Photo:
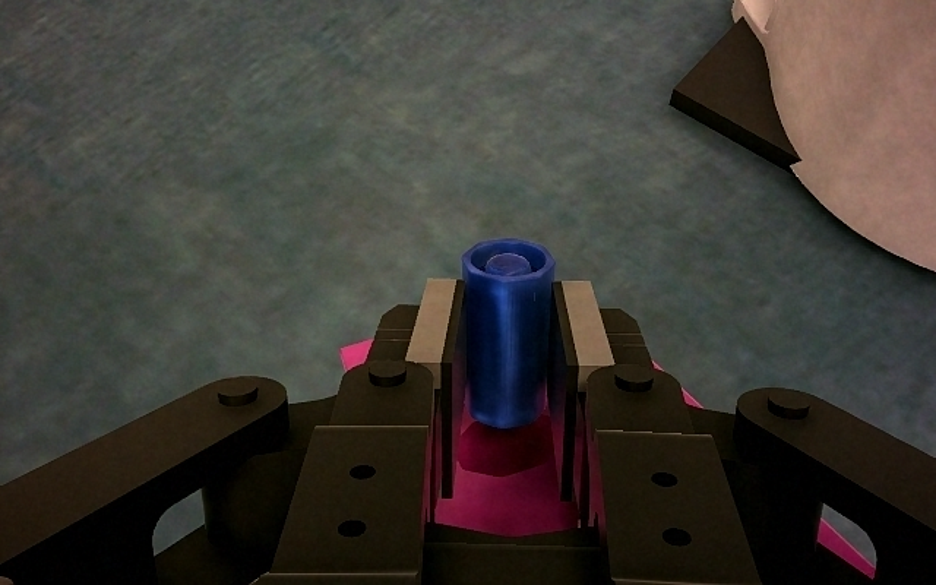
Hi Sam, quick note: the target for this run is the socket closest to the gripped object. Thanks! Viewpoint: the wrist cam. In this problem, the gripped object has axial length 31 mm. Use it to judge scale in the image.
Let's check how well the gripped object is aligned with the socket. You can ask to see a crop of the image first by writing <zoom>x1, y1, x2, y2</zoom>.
<zoom>330, 220, 660, 550</zoom>
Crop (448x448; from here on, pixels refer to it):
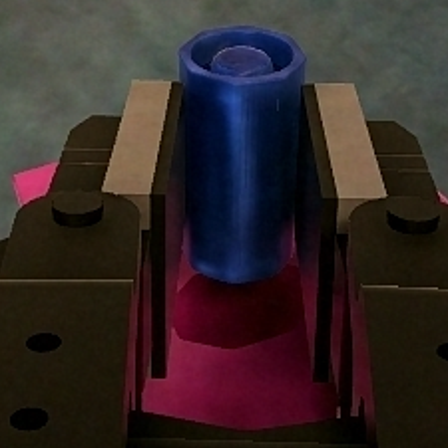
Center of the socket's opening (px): (240, 301)
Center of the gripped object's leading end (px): (237, 250)
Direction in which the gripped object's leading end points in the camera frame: [0.00, 0.87, 0.48]
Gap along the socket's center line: 0.0038 m
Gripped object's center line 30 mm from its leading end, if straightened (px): (198, 56)
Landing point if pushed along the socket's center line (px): (242, 273)
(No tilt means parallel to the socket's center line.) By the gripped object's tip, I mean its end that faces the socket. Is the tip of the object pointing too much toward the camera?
No
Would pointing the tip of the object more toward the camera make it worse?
No
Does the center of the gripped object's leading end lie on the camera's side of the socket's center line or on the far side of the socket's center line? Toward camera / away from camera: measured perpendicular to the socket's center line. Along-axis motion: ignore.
Far side
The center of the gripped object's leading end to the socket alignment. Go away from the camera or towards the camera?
Towards
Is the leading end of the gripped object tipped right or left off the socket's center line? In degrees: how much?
Left, 10.3°
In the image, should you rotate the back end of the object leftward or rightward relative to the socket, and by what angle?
Leftward, 10.3°
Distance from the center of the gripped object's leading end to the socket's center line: 0.0068 m
